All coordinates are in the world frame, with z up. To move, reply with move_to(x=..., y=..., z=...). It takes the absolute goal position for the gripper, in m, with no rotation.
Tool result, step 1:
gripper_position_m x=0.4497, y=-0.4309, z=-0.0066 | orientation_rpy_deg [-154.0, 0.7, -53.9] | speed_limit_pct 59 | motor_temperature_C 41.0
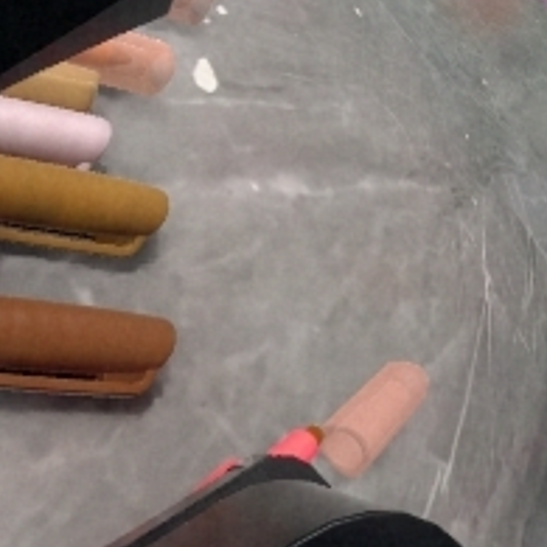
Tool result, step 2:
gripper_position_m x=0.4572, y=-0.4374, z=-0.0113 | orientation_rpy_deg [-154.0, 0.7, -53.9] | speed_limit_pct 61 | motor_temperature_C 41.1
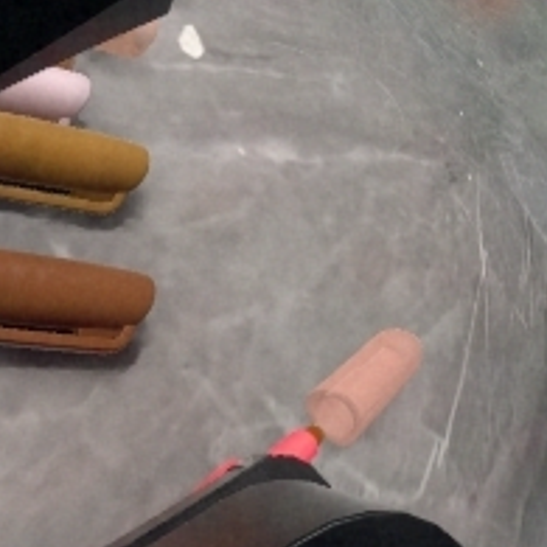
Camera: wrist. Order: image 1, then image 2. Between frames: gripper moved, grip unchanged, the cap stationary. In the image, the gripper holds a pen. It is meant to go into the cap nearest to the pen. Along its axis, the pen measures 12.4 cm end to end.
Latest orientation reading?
[-154.0, 0.7, -53.9]
